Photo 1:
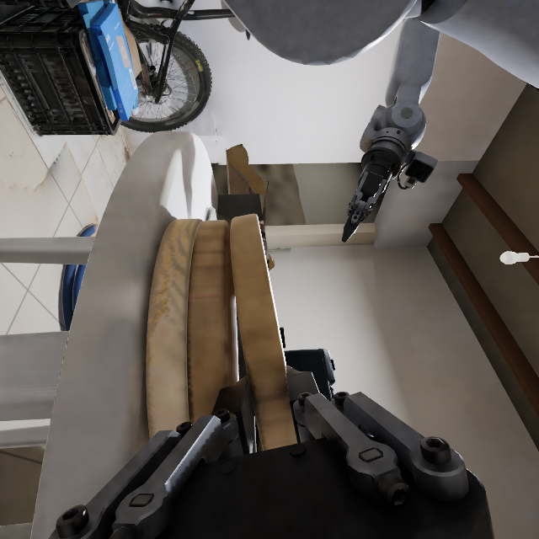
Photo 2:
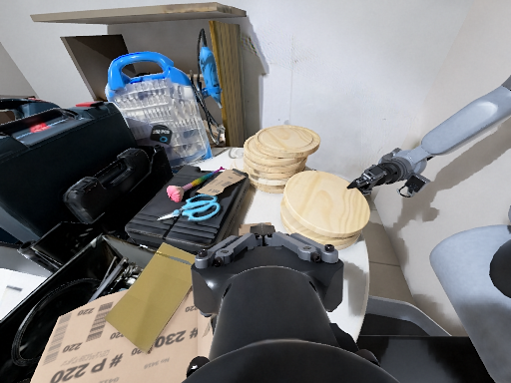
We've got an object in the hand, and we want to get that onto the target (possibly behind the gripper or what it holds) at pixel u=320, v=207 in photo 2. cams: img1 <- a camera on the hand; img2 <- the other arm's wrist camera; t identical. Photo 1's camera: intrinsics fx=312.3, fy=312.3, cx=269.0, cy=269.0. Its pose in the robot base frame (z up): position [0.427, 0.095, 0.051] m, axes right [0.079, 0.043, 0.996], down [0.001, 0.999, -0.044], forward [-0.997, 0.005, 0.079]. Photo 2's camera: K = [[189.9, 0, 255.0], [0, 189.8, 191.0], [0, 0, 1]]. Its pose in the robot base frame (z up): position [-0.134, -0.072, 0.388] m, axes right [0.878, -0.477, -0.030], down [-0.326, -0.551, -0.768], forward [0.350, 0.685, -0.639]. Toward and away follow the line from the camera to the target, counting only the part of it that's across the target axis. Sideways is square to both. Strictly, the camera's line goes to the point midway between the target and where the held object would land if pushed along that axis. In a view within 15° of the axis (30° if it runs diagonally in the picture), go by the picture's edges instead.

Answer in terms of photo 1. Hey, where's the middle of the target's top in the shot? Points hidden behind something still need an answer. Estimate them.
(233, 346)

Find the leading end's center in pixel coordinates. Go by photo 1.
(257, 343)

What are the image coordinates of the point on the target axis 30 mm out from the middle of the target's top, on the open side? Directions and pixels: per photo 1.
(270, 343)

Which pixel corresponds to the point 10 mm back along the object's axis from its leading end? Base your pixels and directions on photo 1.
(269, 340)

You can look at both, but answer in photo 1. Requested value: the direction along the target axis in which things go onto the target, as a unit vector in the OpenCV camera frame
[-1.00, 0.04, -0.08]

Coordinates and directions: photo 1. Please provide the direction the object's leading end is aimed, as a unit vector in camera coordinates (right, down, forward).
[-0.98, 0.19, 0.00]

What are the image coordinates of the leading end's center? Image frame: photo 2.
(323, 202)

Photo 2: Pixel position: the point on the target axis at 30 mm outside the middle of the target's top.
(322, 199)

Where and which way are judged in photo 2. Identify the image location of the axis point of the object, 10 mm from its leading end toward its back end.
(325, 199)

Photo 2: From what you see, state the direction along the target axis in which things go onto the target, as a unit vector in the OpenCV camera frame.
[0.03, 0.77, 0.64]

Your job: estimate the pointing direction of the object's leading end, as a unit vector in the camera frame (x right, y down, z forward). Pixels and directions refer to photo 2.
[-0.11, 0.70, 0.70]

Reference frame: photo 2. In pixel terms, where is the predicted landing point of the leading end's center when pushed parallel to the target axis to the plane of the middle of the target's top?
(322, 207)

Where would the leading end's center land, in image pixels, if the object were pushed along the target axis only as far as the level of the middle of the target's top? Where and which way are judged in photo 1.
(233, 344)

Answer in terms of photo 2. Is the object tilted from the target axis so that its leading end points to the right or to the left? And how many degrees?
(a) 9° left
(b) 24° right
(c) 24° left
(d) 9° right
a

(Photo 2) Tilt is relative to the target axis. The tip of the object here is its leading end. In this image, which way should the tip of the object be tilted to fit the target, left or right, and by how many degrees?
Right, 9 degrees

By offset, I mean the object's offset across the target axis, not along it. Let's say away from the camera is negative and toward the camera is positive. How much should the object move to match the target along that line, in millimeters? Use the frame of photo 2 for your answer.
+2.0 mm

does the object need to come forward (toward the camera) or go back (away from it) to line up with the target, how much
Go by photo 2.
forward, 2.0 mm

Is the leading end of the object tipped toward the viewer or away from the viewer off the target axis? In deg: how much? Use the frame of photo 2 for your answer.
1° away

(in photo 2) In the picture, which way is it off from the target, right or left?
right

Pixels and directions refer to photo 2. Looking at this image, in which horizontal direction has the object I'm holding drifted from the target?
To the right.
